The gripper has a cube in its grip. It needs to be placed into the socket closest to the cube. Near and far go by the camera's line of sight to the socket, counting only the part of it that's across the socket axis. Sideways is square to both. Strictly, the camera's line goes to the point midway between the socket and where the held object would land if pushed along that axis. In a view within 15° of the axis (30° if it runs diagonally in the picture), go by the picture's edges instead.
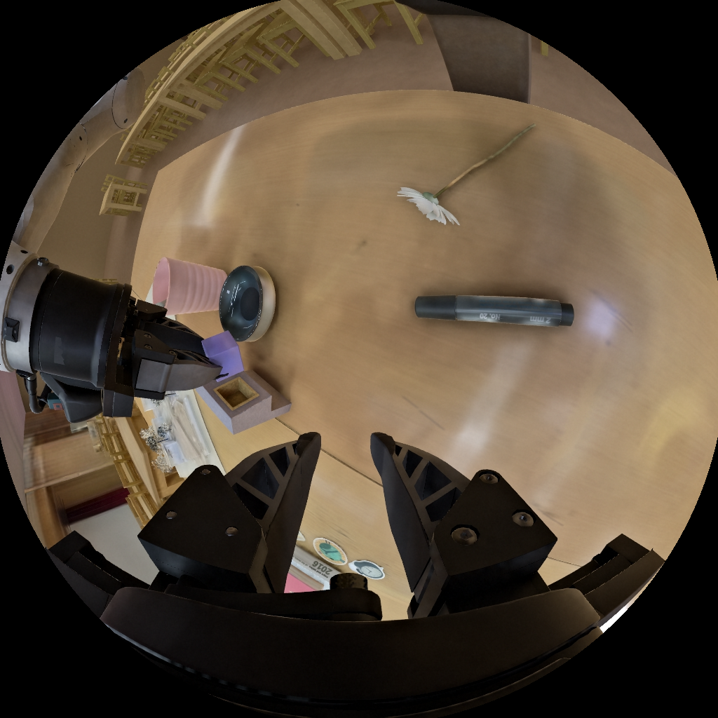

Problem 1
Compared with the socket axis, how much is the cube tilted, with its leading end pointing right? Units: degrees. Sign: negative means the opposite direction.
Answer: 10.6

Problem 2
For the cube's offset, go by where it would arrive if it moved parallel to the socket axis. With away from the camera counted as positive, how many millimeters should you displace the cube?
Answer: 4 mm

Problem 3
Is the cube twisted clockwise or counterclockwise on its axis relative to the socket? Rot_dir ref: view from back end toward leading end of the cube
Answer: Clockwise

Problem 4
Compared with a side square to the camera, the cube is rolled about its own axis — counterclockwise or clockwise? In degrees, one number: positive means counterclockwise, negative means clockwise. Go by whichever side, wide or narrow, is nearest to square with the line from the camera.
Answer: 8.1
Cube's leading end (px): [226, 367]
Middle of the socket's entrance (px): [235, 392]
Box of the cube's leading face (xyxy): [208, 353, 244, 382]
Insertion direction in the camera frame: [-0.26, 0.81, 0.53]
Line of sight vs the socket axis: 46.4°
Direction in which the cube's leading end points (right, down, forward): [-0.11, 0.76, 0.64]
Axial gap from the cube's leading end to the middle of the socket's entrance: 37 mm
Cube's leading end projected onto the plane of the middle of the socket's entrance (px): [228, 395]
